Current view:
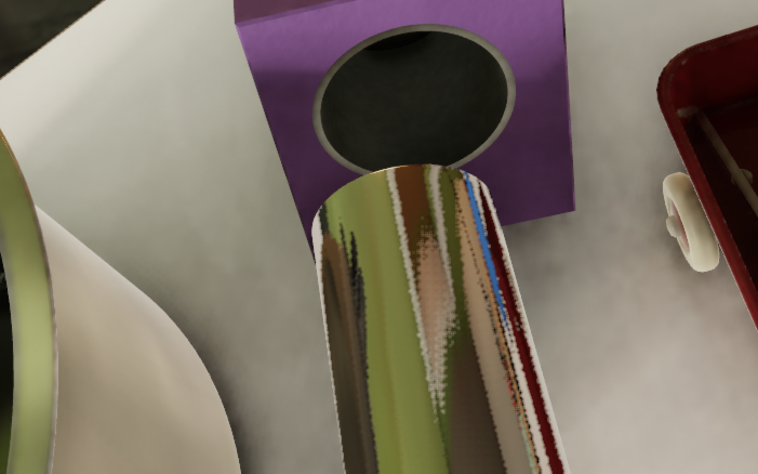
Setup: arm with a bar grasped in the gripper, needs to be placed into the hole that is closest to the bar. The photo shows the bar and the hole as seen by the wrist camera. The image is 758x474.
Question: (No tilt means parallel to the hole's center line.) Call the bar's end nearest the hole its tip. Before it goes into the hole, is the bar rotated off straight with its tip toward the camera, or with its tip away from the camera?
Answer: It's rotated with its tip toward the camera.

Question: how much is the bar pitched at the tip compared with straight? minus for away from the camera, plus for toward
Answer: +8°

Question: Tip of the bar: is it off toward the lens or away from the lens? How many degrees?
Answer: Toward the lens, 8°

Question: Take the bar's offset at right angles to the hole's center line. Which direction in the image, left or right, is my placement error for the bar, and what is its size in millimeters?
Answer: Left, 5.9 mm

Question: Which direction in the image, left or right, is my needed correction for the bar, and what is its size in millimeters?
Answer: Right, 5.9 mm

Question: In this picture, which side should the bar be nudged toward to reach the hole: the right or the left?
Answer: It should be nudged toward the right.
